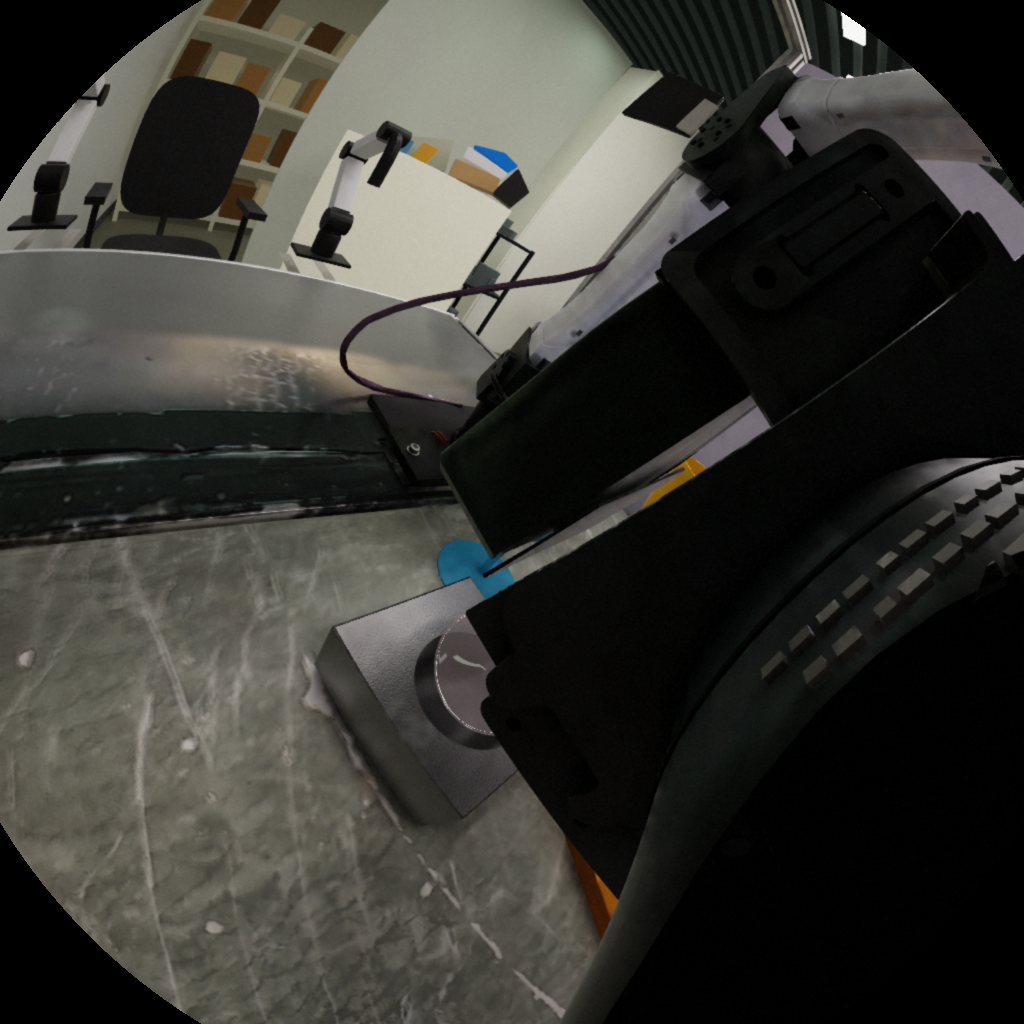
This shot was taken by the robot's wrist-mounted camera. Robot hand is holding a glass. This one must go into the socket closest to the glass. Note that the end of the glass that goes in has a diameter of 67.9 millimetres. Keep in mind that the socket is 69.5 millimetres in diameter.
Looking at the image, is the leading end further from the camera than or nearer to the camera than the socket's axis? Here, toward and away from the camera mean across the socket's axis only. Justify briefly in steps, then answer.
Leading end at (495, 670), socket at (474, 688)
Gap along the axis ≈ 17.1 mm
Pushed straight in, it lands at (479, 682)
Its miss has a component of 7.0 px further from the camera
Scale that way ≈ 1.44 px/mm
Offset = 7.0 / 1.44 = 4.9 mm
Final answer: Further
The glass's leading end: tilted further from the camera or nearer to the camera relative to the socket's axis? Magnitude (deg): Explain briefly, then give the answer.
Leading end at (495, 670)
10 mm back along its center line: (505, 668)
If it were straight, that would be at (506, 662)
The difference has a component of 3.9 px nearer to the camera
At about 1.47 px/mm, that's 3.9 / 1.47 = 2.7 mm
Its rear end leans asin(2.7 / 10) = 16° that way, so its leading end points further from the camera
Final answer: Further, 16°
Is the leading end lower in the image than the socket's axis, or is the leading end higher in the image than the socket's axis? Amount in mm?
Higher, 0.8 mm
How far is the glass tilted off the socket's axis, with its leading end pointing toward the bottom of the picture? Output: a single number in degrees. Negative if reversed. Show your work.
Leading end at (495, 670)
10 mm back along its center line: (505, 668)
If it were straight, that would be at (506, 662)
The difference has a component of 4.4 px toward the bottom of the picture
At about 2.0 px/mm, that's 4.4 / 2.0 = 2.2 mm
Its rear end leans asin(2.2 / 10) = 13° that way, so its leading end points toward the top of the picture
Final answer: -13
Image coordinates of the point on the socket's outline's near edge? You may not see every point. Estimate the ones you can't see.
(429, 721)
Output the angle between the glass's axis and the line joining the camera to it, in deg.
28°
